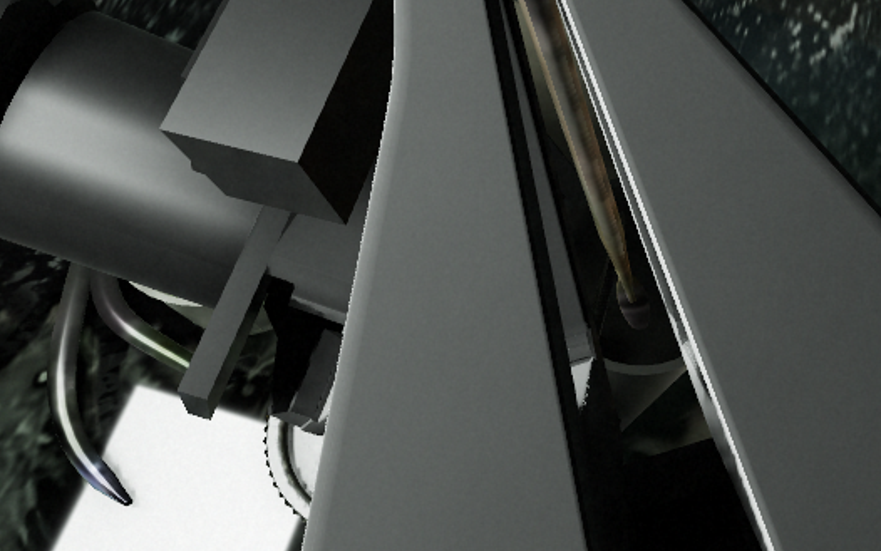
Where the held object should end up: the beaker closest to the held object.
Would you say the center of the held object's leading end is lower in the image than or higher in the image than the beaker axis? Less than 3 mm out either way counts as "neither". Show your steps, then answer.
Bottom at (642, 329), beaker at (638, 271)
Gap along the axis ≈ 0.5 mm
Pushed straight in, it lands at (642, 330)
Its miss has a component of 58.4 px down in the image
Scale that way ≈ 4.4 px/mm
Offset = 58.4 / 4.4 = 13.3 mm
So: Lower
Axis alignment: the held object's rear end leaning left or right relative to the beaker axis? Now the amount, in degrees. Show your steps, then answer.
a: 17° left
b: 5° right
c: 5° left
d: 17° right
Bottom at (642, 329)
50 mm back along its center line: (605, 215)
If it were straight, that would be at (693, 261)
The difference has a component of 84.4 px left
At about 5.79 px/mm, that's 84.4 / 5.79 = 14.6 mm
Its rear end leans asin(14.6 / 50) = 17° that way, so its bottom points right
So: a
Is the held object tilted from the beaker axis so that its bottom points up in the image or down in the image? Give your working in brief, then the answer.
Bottom at (642, 329)
50 mm back along its center line: (605, 215)
If it were straight, that would be at (693, 261)
The difference has a component of 46.7 px up in the image
At about 5.57 px/mm, that's 46.7 / 5.57 = 8.4 mm
Its rear end leans asin(8.4 / 50) = 10° that way, so its bottom points down in the image
So: Down
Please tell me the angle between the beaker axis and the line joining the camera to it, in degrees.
19°
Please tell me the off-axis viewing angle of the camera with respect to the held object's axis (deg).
24°
